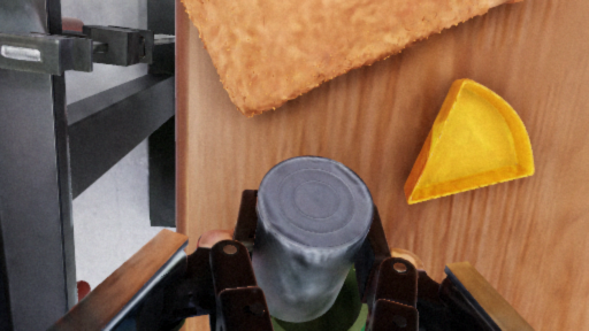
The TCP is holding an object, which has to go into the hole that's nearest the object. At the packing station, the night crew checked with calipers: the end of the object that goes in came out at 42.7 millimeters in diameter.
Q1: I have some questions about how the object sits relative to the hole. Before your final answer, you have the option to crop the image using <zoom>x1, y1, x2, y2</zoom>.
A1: <zoom>150, 51, 430, 331</zoom>
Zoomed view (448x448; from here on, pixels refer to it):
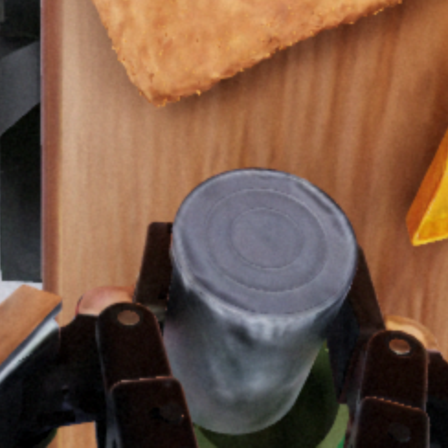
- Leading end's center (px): (230,362)
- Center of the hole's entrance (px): (261,382)
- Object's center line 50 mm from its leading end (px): (258,265)
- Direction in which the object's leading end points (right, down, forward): [-0.13, 0.64, 0.75]
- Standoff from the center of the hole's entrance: 4.4 mm
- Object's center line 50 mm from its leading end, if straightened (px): (258,270)
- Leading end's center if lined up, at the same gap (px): (264,376)
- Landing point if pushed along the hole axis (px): (228,368)

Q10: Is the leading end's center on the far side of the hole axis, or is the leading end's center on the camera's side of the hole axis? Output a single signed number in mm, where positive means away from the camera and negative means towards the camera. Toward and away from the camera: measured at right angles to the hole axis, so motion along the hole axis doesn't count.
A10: 0.5

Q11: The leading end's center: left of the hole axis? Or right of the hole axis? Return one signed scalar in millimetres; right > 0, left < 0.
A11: -10.4

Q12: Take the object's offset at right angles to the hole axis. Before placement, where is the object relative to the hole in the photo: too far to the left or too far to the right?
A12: It's too far to the left.

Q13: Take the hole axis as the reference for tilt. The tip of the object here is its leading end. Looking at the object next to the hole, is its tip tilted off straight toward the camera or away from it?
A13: Its tip is tilted off toward the camera.
